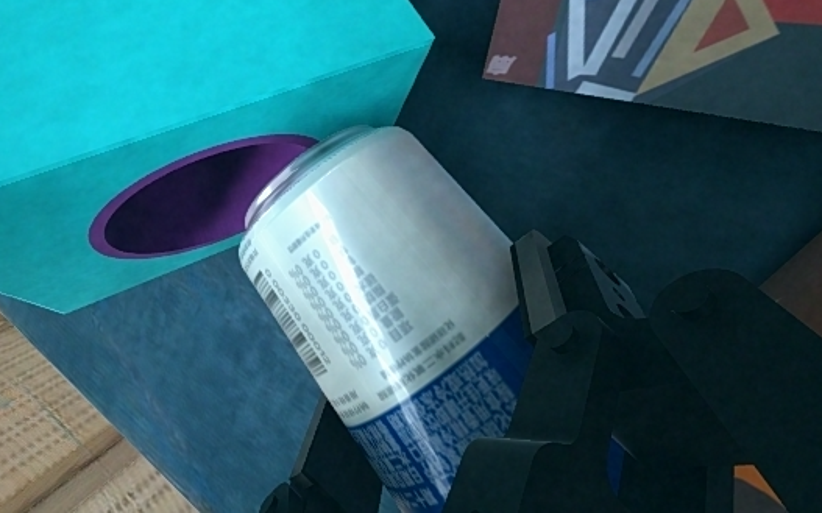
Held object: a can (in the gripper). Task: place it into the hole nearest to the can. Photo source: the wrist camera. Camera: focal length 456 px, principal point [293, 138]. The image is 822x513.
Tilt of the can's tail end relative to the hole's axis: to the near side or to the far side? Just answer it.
Far side
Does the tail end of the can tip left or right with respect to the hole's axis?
Right
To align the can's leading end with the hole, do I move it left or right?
Left
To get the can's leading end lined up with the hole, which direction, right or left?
Left
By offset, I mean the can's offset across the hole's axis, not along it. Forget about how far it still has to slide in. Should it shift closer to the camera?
No
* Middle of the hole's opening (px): [219, 204]
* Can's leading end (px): [309, 177]
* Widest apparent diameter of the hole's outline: 226 px
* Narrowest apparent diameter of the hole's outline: 81 px
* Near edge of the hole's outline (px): [188, 163]
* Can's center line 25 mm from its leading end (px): [360, 243]
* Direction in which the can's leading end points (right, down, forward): [-0.58, -0.73, 0.35]
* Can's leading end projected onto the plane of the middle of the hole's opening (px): [302, 162]
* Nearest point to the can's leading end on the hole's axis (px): [224, 220]
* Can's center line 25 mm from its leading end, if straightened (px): [345, 251]
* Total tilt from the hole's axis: 13°
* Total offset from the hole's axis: 29.9 mm
